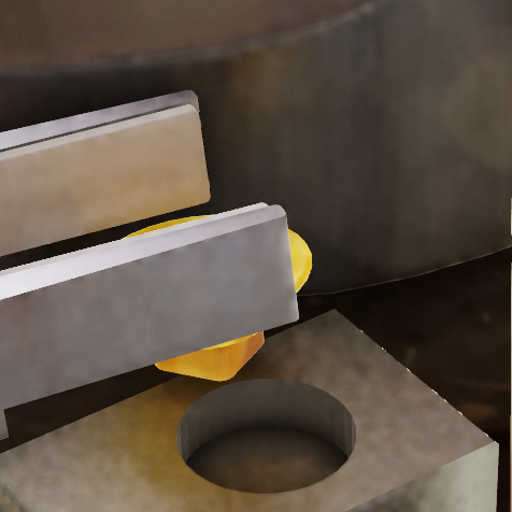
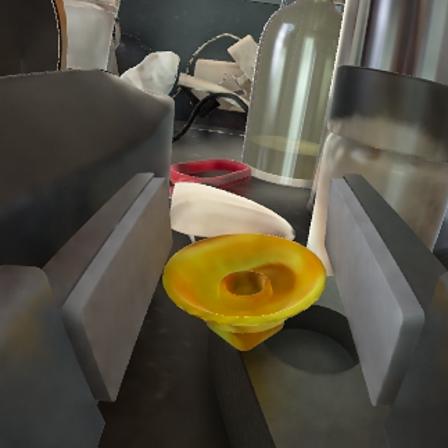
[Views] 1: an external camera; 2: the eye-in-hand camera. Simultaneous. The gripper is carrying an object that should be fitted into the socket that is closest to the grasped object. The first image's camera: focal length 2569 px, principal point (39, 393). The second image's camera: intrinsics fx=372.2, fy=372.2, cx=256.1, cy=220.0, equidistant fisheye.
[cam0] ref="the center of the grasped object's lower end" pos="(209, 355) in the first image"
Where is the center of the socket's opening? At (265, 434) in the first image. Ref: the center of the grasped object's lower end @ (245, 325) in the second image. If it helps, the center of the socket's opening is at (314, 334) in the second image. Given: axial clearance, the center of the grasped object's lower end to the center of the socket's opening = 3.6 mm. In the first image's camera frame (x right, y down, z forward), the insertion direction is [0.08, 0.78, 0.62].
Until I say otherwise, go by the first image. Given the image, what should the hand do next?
Swing the object's back end 4° to the right and 7° nearer to the camera, pivoting on its leading end. Shift the object 8.8 mm to the right and 17.2 mm nearer to the camera. Then push it straight in.

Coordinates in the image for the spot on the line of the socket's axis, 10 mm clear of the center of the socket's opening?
(264, 386)

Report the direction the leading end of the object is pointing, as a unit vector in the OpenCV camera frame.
[0.14, 0.85, 0.51]

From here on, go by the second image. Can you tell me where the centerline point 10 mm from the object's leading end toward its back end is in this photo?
(244, 293)

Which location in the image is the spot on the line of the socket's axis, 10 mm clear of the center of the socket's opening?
(322, 305)

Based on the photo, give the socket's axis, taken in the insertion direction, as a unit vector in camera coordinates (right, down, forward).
[-0.14, 0.91, 0.38]

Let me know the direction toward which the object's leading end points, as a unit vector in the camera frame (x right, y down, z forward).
[-0.01, 0.91, 0.41]

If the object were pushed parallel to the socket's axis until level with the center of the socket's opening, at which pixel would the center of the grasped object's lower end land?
(243, 336)

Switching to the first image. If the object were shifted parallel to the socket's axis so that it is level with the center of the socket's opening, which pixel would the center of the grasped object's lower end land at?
(210, 371)

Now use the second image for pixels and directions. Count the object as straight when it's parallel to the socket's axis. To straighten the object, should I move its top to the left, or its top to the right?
Top to the right
